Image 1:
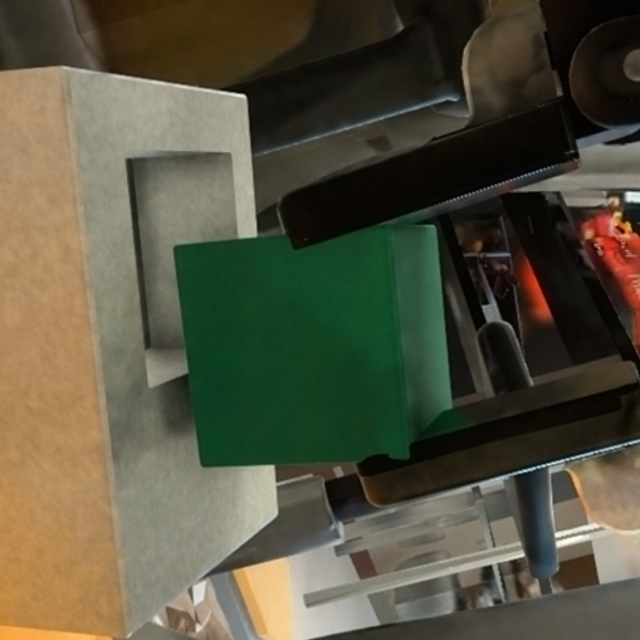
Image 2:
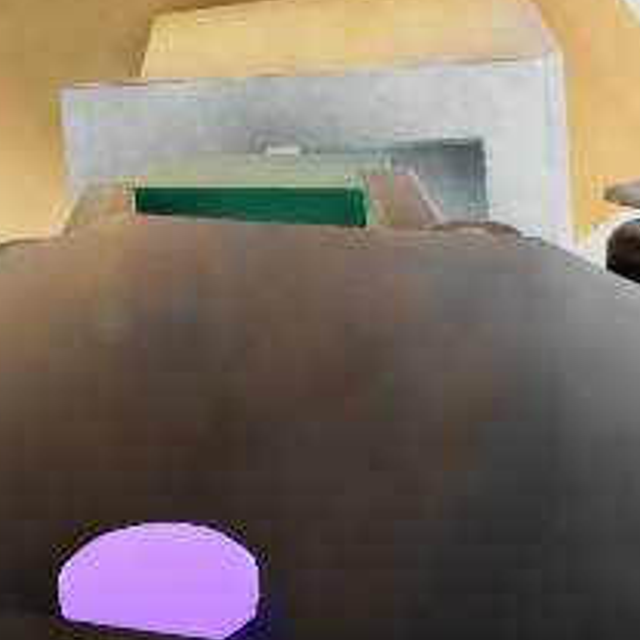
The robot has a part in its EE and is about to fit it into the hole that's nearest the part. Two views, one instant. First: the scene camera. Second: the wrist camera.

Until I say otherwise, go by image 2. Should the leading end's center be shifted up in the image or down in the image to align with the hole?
up
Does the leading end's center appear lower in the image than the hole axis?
yes
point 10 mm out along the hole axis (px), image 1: (256, 260)
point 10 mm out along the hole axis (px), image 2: (366, 262)
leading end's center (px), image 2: (286, 256)
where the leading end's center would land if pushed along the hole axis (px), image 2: (295, 251)
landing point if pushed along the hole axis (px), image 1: (199, 346)
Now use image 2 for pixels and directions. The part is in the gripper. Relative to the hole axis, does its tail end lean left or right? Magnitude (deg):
4.1 degrees right
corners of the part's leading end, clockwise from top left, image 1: (169, 244), (254, 242), (276, 427), (198, 469)
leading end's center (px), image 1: (229, 346)
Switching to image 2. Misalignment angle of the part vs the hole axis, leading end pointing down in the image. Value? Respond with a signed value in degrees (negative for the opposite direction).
-3.1
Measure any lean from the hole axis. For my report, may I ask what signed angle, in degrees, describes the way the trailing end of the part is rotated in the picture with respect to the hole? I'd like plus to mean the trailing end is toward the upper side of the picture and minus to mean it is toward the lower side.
-3.1°
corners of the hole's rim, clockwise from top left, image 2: (266, 147), (484, 136), (497, 352), (281, 357)
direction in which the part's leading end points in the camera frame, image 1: [-0.97, 0.06, 0.25]
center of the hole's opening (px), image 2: (380, 250)
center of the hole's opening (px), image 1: (193, 261)
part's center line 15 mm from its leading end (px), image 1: (327, 338)
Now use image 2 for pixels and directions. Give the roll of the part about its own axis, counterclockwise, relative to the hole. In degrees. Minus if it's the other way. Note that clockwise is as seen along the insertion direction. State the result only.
-3.3
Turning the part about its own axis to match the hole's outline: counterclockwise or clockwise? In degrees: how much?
3.3 degrees counterclockwise
